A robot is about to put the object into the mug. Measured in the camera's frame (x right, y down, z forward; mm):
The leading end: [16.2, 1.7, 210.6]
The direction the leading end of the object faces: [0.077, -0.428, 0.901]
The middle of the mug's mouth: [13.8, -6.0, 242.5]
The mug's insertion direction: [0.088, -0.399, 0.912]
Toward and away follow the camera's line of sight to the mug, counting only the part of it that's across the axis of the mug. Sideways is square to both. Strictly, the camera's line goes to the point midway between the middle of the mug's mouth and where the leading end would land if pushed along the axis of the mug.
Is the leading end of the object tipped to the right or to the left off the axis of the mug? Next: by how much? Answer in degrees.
Left, 1 degree
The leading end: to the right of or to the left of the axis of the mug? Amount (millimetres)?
Right, 5 mm
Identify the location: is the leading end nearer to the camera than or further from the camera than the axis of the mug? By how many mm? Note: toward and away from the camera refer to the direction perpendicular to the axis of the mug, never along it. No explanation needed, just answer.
Nearer, 6 mm
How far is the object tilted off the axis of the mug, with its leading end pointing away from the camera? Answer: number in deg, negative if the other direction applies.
-2
